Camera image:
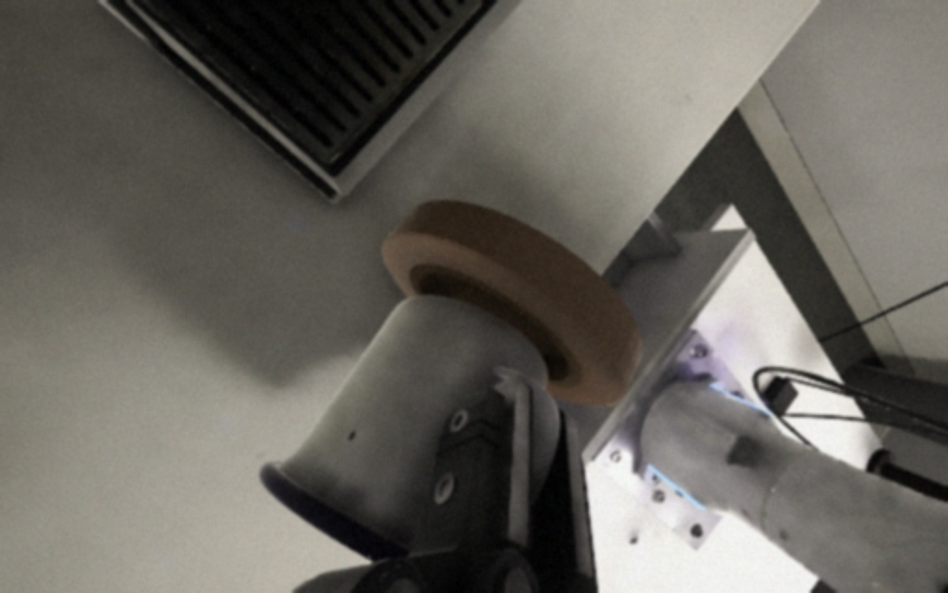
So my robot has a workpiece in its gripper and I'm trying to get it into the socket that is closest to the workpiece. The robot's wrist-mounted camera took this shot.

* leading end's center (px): (470, 344)
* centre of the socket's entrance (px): (488, 331)
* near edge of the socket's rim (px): (507, 304)
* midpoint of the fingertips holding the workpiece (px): (518, 410)
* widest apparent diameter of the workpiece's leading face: 157 px
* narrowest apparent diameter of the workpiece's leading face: 66 px
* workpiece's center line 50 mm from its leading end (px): (421, 444)
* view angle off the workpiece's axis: 66 deg
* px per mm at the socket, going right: 2.1
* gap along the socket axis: 8.7 mm
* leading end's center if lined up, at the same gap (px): (478, 345)
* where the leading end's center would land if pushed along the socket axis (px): (480, 330)
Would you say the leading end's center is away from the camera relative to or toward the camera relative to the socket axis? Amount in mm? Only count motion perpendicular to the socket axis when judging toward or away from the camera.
Can't tell exactly from this view: probably between 1.0 mm away and 15.0 mm away. A closer look or another angle would help.
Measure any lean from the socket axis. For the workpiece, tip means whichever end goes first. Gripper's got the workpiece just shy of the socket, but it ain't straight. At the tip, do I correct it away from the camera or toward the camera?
Toward
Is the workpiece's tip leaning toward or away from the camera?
It's leaning away from the camera.
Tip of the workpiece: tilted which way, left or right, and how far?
7° to the left
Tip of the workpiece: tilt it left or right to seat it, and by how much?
Right by 7°
